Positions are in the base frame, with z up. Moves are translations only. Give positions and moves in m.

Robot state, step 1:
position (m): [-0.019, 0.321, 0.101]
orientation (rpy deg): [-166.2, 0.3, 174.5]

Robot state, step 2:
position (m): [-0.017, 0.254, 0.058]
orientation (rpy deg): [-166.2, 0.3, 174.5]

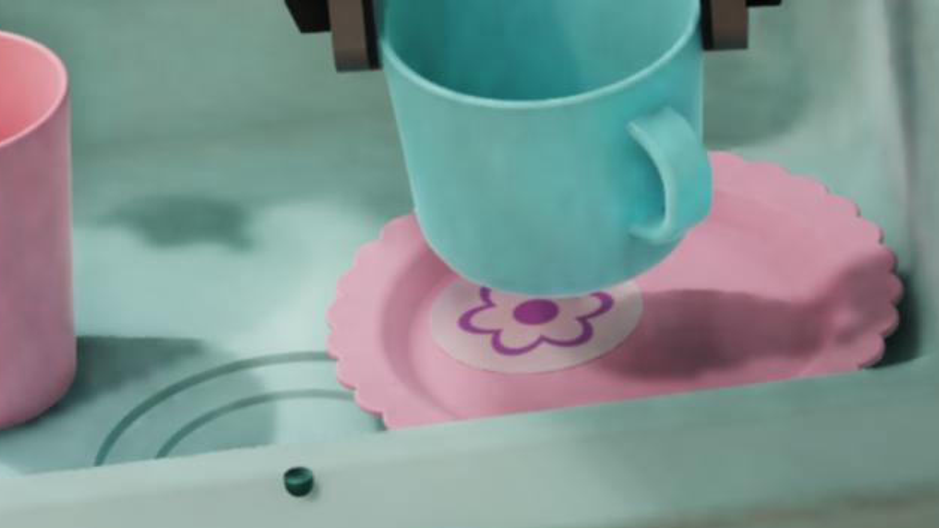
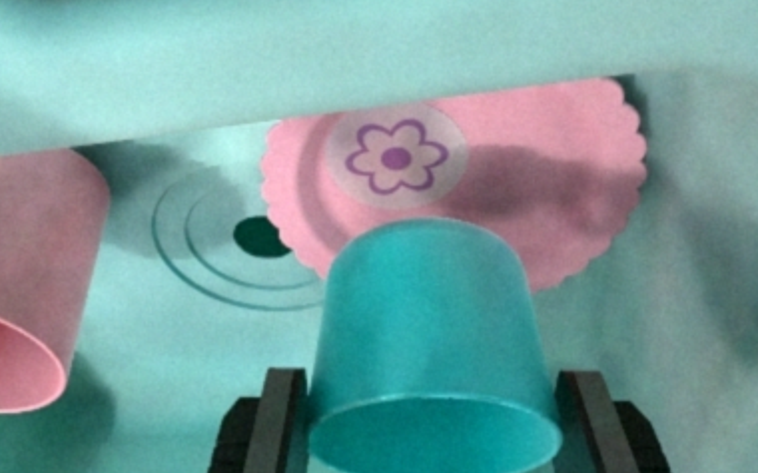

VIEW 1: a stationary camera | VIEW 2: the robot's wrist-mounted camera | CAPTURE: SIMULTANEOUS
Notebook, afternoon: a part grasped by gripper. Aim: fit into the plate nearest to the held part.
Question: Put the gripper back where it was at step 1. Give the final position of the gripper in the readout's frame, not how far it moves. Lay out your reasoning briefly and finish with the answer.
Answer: Now at [-0.017, 0.254, 0.058]
Move by [-0.002, 0.067, 0.043]
x: -0.017 - 0.002 = -0.019
y: 0.254 + 0.067 = 0.321
z: 0.058 + 0.043 = 0.101
Answer: [-0.019, 0.321, 0.101]

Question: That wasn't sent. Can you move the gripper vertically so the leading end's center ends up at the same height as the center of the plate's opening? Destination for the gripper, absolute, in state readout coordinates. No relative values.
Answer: [-0.017, 0.254, 0.040]

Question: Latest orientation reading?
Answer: [-166.2, 0.3, 174.5]

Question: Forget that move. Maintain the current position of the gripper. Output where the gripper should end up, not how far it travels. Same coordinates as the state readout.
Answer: [-0.017, 0.254, 0.058]
